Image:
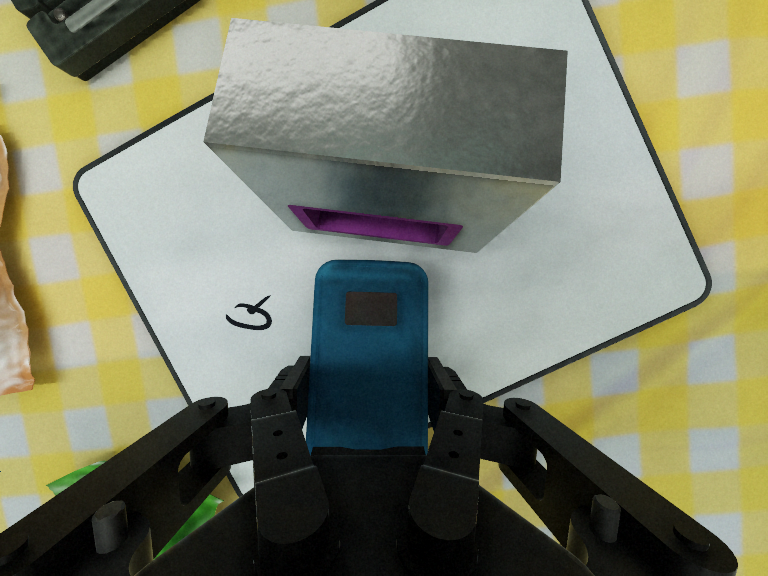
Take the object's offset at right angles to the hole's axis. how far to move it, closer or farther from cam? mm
closer, 33 mm
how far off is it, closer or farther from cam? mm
farther, 33 mm
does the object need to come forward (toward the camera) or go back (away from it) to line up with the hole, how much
forward, 33 mm
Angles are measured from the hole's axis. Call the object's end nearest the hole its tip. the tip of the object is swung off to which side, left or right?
left
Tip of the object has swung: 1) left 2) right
1
